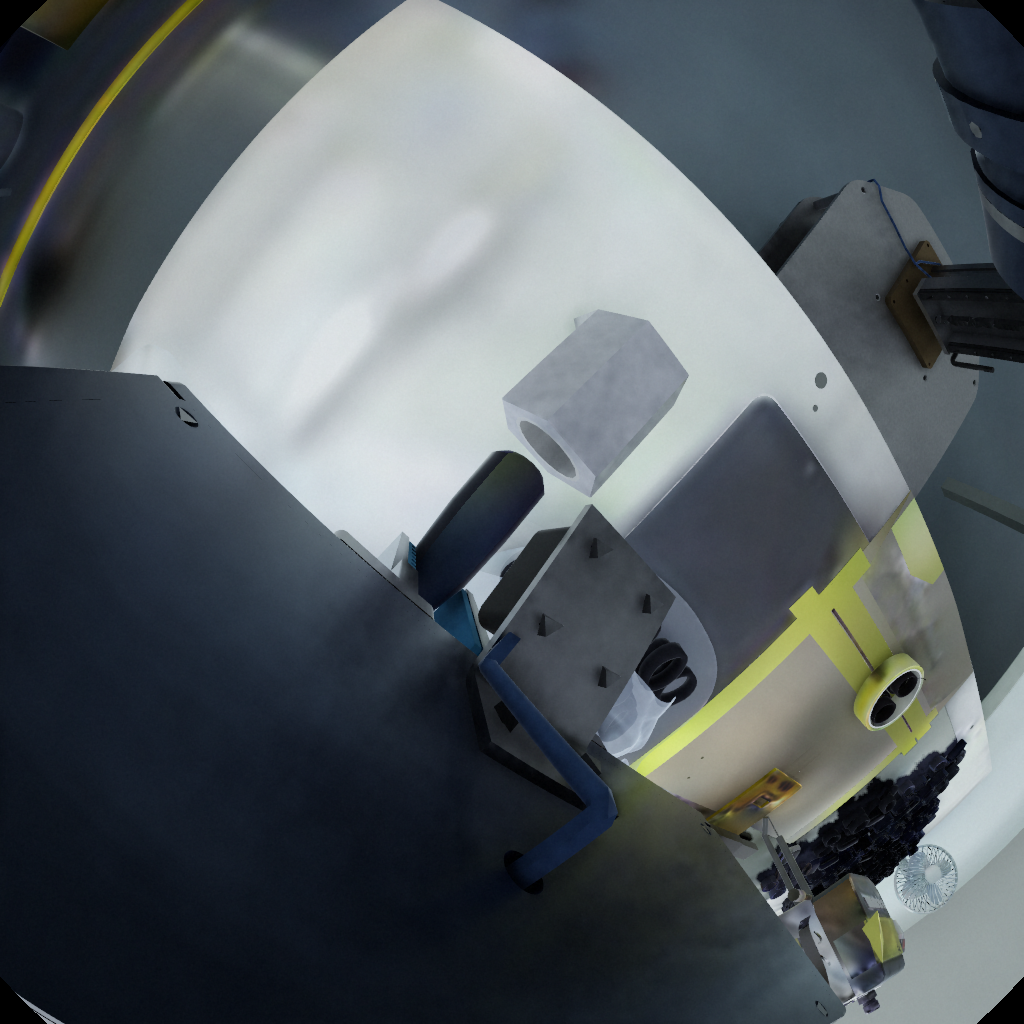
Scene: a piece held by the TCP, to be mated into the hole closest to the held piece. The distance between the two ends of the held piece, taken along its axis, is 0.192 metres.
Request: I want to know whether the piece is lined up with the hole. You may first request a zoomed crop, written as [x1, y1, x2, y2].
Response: [280, 300, 610, 630]
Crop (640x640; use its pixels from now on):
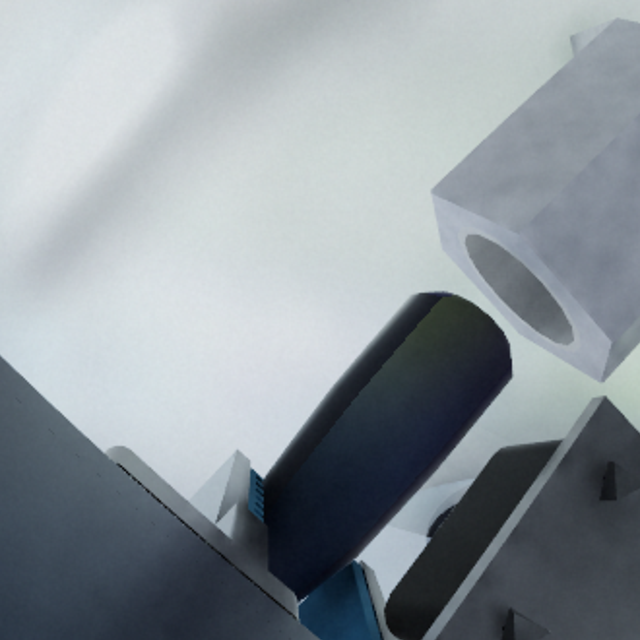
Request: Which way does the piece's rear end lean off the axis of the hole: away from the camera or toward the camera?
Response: Toward
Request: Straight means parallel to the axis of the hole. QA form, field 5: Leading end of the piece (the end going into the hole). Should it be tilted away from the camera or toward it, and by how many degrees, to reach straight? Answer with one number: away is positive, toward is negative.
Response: -12°
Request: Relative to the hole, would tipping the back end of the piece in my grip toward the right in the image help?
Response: No
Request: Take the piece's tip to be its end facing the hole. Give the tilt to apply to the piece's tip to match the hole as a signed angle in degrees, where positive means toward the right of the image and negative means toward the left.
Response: +4°
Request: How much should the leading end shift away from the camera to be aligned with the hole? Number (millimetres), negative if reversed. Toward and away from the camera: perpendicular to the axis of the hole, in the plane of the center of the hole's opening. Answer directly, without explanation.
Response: +4.5
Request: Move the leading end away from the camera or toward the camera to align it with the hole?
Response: Away
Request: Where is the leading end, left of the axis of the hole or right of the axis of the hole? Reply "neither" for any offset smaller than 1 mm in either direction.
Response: Left
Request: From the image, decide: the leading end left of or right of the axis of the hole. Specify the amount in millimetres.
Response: Left, 1.7 mm
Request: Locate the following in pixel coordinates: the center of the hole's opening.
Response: (519, 290)
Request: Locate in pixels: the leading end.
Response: (473, 326)
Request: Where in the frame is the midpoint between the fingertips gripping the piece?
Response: (278, 542)
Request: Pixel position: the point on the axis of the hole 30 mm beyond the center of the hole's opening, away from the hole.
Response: (423, 389)
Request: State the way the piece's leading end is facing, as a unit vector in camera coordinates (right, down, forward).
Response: [0.59, -0.73, 0.34]
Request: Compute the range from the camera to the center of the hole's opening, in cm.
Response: 20.2 cm
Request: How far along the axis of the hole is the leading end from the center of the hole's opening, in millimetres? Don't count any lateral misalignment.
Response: 13.9 mm
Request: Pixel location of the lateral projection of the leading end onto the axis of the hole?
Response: (475, 335)
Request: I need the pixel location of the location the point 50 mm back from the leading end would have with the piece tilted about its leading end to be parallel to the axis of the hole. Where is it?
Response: (305, 499)
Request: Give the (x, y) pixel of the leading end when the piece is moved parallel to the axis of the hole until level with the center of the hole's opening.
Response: (517, 281)
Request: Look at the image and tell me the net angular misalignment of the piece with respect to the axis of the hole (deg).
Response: 13 degrees
